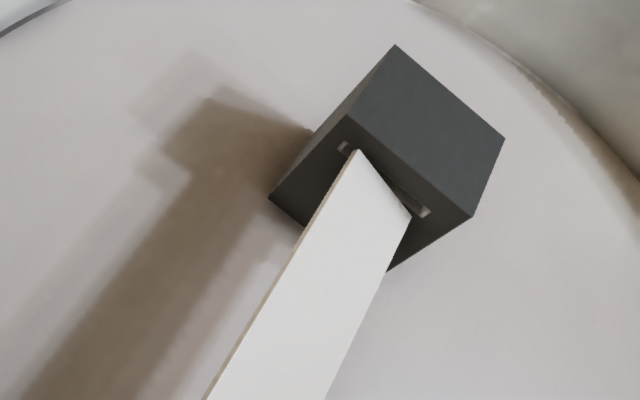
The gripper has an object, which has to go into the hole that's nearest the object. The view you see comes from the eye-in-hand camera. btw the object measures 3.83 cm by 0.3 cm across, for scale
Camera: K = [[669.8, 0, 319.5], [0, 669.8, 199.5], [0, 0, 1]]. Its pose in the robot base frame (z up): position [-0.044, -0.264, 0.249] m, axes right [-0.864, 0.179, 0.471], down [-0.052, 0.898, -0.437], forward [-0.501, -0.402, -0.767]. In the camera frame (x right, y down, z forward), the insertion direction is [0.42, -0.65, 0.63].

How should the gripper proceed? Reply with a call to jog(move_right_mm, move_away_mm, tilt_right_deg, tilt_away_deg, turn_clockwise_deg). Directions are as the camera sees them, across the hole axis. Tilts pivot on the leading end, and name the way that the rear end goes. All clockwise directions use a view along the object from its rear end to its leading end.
jog(-0.6, -0.7, -1, -2, -19)
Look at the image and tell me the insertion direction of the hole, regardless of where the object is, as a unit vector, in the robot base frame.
[-0.64, -0.76, 0.00]
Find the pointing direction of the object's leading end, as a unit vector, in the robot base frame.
[-0.63, -0.78, 0.03]
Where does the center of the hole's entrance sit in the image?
x=384, y=180
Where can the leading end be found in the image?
x=384, y=183
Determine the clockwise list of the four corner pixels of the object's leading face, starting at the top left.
x=354, y=149, x=360, y=147, x=412, y=216, x=406, y=217
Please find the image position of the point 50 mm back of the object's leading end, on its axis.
x=332, y=278
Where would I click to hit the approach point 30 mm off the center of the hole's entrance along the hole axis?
x=354, y=232
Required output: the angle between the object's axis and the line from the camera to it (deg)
49°
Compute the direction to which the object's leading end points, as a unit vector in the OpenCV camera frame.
[0.42, -0.68, 0.61]
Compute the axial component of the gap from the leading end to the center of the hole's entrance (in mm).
1 mm
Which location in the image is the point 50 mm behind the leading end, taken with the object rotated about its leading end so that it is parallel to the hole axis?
x=332, y=275
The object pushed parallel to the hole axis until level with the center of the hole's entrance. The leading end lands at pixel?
x=384, y=181
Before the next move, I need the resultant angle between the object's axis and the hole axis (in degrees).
2°
